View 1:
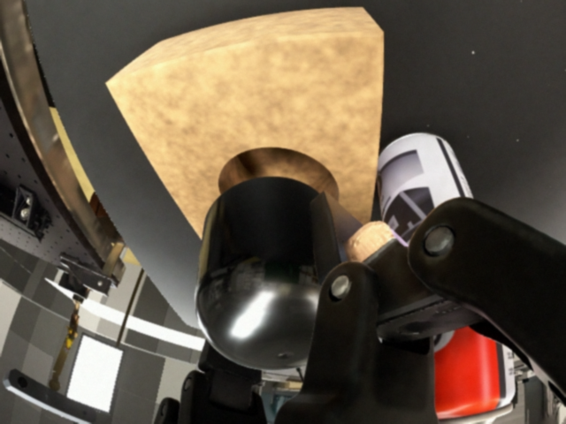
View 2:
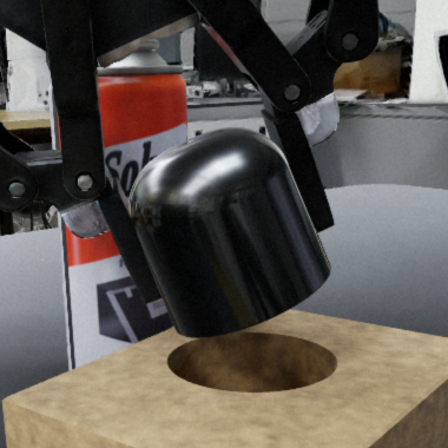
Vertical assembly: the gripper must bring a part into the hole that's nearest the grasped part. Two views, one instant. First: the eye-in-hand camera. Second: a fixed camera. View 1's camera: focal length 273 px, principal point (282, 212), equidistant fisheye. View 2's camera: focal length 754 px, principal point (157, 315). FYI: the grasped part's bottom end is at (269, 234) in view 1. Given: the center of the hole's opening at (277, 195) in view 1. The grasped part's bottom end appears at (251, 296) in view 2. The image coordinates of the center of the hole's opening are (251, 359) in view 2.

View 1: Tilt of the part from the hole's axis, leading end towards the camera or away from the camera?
Away
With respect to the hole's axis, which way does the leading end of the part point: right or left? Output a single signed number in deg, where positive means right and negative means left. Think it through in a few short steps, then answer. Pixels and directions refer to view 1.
Leading end at (269, 234)
50 mm back along its center line: (284, 348)
If it were straight, that would be at (247, 360)
The difference has a component of 32.0 px right
At about 3.33 px/mm, that's 32.0 / 3.33 = 9.6 mm
Its rear end leans asin(9.6 / 50) = 11° that way, so its leading end points left
Answer: -11
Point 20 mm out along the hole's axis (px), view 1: (271, 231)
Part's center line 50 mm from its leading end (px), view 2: (189, 150)
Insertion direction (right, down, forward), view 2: [0.03, 0.95, 0.30]
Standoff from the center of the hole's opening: 21.7 mm
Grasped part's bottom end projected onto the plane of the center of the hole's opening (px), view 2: (251, 359)
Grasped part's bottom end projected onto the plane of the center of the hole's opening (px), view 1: (276, 194)
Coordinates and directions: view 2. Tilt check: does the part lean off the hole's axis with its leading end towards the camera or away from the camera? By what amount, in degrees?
Away, 4°
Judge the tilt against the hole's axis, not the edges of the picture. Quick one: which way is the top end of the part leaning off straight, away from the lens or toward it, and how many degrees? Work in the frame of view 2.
Toward the lens, 4°
